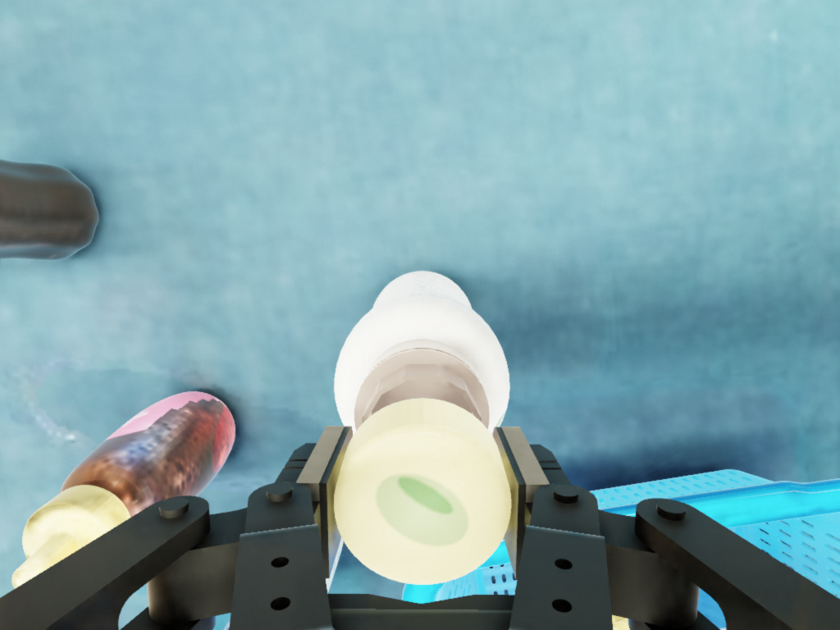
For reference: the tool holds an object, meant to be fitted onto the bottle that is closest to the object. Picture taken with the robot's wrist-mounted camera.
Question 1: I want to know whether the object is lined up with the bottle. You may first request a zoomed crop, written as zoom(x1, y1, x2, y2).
zoom(350, 330, 620, 600)
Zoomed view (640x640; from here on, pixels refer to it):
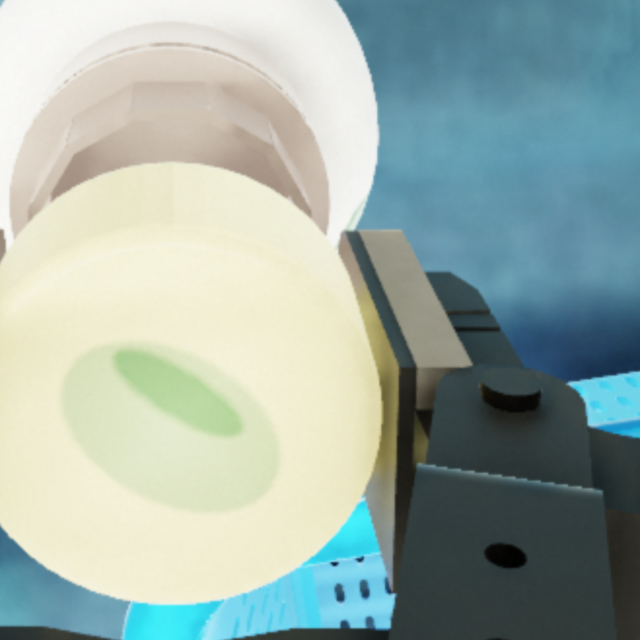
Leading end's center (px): (171, 333)
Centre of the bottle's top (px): (170, 246)
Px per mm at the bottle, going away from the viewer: 8.1
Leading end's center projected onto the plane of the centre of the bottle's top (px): (171, 280)
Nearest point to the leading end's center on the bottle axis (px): (170, 296)
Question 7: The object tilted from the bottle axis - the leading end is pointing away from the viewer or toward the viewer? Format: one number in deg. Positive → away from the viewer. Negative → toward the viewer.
-5.1
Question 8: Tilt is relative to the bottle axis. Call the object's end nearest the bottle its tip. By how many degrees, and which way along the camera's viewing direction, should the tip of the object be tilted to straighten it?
5.1° away from the camera
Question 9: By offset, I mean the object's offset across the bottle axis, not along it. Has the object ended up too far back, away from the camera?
Yes
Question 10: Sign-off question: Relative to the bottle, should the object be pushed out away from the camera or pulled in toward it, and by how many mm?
In toward the camera, 4.2 mm
